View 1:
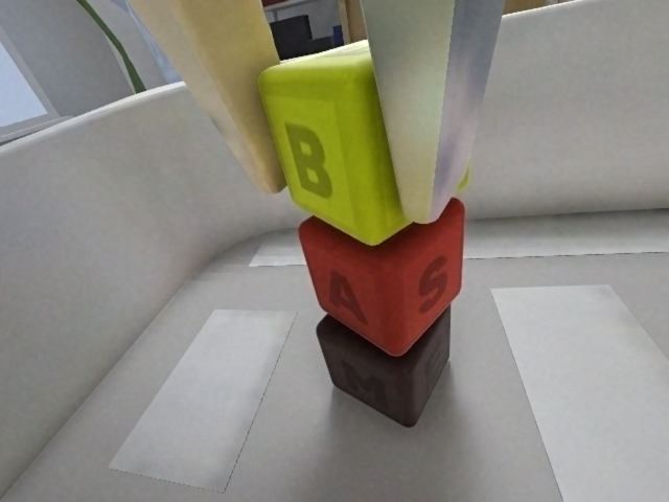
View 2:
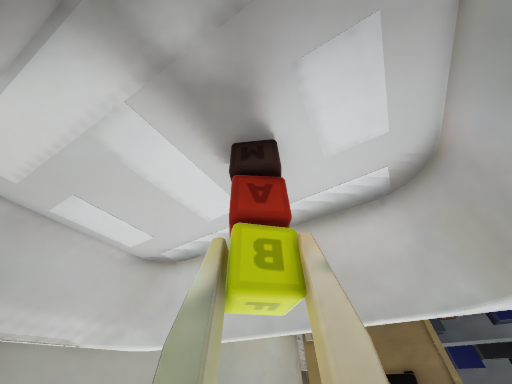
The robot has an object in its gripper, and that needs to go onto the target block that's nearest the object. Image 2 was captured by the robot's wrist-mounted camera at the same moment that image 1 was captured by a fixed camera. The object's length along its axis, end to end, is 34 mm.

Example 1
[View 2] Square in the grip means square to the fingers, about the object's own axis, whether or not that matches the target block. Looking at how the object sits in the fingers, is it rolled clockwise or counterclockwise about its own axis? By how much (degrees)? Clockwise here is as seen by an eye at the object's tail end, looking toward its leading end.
Clockwise, 16°

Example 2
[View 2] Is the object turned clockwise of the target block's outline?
Yes.

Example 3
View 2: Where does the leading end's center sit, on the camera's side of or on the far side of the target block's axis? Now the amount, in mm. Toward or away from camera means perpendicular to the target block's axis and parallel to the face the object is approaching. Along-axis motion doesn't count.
Far side, 0.9 mm

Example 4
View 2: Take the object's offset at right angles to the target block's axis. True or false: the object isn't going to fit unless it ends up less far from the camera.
True

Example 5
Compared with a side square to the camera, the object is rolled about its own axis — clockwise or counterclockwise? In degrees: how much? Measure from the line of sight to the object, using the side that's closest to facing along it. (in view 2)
Clockwise, 13°

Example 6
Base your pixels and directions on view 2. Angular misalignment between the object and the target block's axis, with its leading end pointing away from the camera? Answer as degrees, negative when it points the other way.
1

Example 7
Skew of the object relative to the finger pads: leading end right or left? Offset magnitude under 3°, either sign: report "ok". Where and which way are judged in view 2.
ok
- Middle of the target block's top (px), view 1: (377, 210)
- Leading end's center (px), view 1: (376, 199)
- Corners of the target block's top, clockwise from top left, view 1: (294, 222), (371, 176), (465, 196), (386, 261)
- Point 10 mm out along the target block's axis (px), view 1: (372, 175)
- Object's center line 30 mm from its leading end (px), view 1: (361, 73)
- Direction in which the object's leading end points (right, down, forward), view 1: [0.18, 0.79, 0.59]
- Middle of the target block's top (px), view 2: (258, 235)
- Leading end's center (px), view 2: (259, 240)
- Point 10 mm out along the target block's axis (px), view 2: (259, 251)
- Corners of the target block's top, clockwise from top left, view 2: (230, 218), (291, 219), (281, 248), (230, 248)
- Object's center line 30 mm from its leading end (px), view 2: (261, 296)
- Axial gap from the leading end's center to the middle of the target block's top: 2.7 mm
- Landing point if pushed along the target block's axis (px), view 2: (259, 235)
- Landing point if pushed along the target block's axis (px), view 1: (377, 208)
